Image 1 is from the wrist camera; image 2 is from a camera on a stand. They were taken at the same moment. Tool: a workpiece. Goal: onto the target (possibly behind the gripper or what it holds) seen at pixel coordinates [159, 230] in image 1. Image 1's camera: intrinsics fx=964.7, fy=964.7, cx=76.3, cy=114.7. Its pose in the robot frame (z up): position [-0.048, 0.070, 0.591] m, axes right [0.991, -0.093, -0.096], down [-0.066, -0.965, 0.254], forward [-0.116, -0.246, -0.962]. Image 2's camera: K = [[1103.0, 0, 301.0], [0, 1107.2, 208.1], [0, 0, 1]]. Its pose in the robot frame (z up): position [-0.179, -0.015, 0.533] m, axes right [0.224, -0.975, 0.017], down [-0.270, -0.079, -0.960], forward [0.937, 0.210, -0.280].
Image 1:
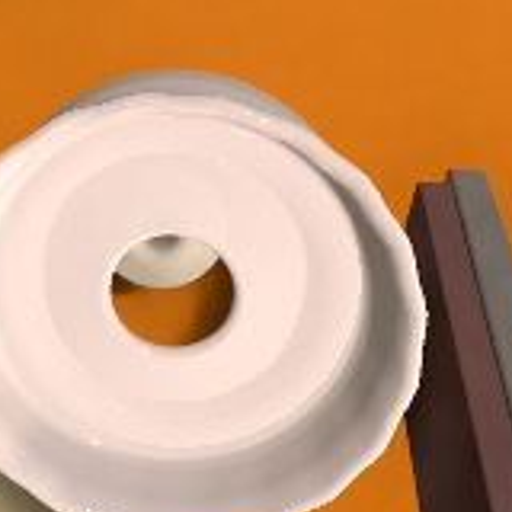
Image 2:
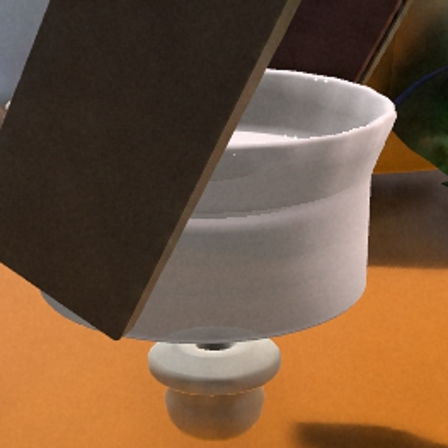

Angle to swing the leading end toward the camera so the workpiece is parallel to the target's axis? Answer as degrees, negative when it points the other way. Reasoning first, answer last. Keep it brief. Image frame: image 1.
Leading end at [173, 240]
20 mm back along its center line: [170, 319]
If it were straight, that would be at [173, 317]
The difference has a component of 2.2 px away from the camera
At about 9.31 px/mm, that's 2.2 / 9.31 = 0.2 mm
Its back end leans asin(0.2 / 20) = 1° that way, so its leading end points toward the camera
Answer: -1

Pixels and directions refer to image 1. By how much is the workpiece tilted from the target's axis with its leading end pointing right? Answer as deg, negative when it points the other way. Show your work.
Leading end at [173, 240]
20 mm back along its center line: [170, 319]
If it were straight, that would be at [173, 317]
The difference has a component of 3.2 px left
At about 10.25 px/mm, that's 3.2 / 10.25 = 0.3 mm
Its back end leans asin(0.3 / 20) = 1° that way, so its leading end points right
Answer: 1

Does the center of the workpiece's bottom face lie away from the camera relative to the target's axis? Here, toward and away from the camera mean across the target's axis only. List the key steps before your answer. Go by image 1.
Image 1: leading end at [173, 240], target at [159, 230]
Image 2: leading end at [204, 277], target at [213, 340]
Let g be the gap along the axis, d the offset away from image 1's camera, and s the offset to the right in image 1
s ≈ 1.7 mm
In image 1 it looks 1.1 mm out along the axis: 0.37 g + 0.93 d - 0.02 s = 1.1
In image 2 it looks 8.1 mm out along the axis: 0.92 g - 0.15 d + 0.36 s = 8.1
Solving: g = 7.8 mm, d = -1.9 mm
Answer: no
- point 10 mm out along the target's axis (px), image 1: [158, 261]
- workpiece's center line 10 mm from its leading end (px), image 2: [204, 203]
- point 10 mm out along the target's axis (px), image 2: [212, 267]
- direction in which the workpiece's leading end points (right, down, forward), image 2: [-0.02, 0.95, 0.30]
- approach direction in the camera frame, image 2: [-0.02, 0.96, 0.28]
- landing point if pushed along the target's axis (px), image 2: [205, 334]
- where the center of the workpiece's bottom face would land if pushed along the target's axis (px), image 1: [173, 216]
